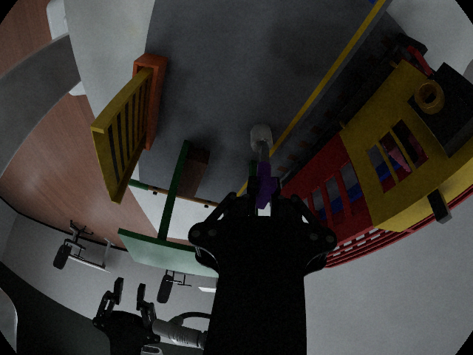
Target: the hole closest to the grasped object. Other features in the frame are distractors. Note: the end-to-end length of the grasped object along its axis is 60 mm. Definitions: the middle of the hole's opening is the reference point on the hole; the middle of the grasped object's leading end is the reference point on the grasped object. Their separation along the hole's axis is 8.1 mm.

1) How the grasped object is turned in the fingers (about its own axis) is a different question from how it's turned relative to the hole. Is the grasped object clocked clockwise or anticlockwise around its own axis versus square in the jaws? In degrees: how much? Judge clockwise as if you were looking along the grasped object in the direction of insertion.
Can't tell exactly from this view: somewhere between 30.0 degrees clockwise and 13.0 degrees anticlockwise. A closer look or another angle would help.

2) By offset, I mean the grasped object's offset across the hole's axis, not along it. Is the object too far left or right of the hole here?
right

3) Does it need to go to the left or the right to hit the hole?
left

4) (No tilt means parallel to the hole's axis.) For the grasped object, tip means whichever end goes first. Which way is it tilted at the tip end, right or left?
right

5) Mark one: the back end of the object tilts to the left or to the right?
left

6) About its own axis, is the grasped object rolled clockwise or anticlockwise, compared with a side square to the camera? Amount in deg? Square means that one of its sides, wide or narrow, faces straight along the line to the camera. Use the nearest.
Can't tell exactly from this view: probably between 27.0 degrees clockwise and 16.0 degrees anticlockwise. A closer look or another angle would help.

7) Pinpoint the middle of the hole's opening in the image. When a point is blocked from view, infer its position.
[262, 145]

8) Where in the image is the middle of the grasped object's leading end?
[264, 147]

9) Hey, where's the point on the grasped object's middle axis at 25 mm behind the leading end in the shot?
[264, 166]

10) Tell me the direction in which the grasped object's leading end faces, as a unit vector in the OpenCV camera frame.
[0.11, -0.79, 0.61]

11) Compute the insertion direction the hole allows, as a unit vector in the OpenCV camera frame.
[0.04, -0.80, 0.60]

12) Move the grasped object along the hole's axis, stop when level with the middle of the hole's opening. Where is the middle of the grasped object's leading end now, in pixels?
[263, 142]

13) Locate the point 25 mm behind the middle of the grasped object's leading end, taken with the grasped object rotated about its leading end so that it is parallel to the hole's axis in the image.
[265, 166]
